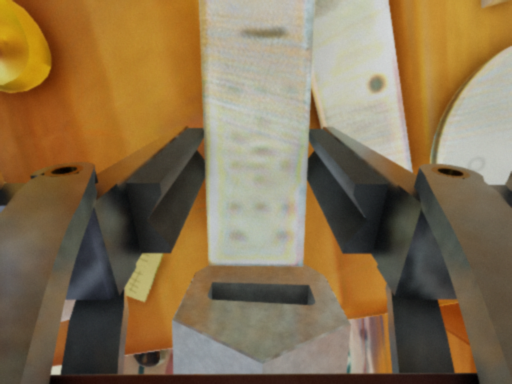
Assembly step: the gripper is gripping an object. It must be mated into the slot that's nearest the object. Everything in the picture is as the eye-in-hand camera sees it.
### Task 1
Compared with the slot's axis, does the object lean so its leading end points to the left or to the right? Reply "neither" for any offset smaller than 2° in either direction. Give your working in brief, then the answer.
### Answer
Leading end at (255, 261)
50 mm back along its center line: (256, 153)
If it were straight, that would be at (258, 153)
The difference has a component of 2.5 px to the left
At about 2.3 px/mm, that's 2.5 / 2.3 = 1.1 mm
Its tail end leans asin(1.1 / 50) = 1° that way, so its leading end points to the right
Answer: neither
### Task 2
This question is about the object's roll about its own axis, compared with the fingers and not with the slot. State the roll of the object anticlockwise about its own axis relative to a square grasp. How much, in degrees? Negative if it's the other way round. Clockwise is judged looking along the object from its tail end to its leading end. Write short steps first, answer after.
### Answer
Across its leading end, its midline runs from (209, 261) to (301, 262)
Square in the fingers, that would run from (209, 261) to (301, 261)
So it's rolled about 1° clockwise
Answer: -1
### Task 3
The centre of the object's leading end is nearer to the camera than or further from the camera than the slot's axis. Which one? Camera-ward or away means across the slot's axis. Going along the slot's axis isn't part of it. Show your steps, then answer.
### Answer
Leading end at (255, 261), slot at (260, 293)
Gap along the axis ≈ 8.8 mm
Pushed straight in, it lands at (255, 279)
Its miss has a component of 13.2 px further from the camera
Scale that way ≈ 1.14 px/mm
Offset = 13.2 / 1.14 = 11.6 mm
Answer: Further
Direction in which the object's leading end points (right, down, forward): [-0.01, 0.99, 0.16]
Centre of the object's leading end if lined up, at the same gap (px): (261, 273)
